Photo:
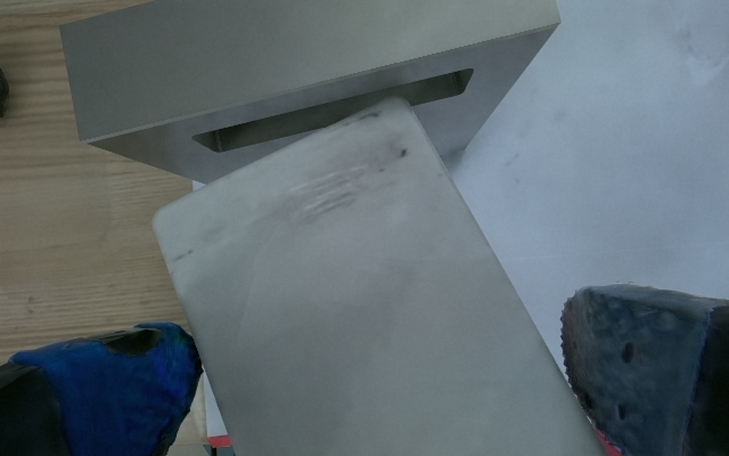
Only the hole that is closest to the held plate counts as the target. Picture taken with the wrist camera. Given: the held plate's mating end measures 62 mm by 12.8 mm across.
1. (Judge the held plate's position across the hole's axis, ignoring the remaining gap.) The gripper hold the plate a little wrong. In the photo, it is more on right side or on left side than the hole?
Left side
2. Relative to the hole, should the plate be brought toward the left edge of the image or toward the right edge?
It should be brought toward the right edge.
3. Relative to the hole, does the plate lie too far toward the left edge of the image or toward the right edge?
It lies too far toward the left edge.
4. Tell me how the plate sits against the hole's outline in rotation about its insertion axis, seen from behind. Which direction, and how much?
Clockwise, 3 degrees
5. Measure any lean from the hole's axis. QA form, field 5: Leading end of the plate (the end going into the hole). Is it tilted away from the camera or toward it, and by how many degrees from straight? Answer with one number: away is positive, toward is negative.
11°
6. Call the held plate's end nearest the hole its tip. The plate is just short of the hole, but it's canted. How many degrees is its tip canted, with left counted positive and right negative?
+13°
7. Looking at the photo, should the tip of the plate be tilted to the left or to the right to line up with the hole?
To the right.
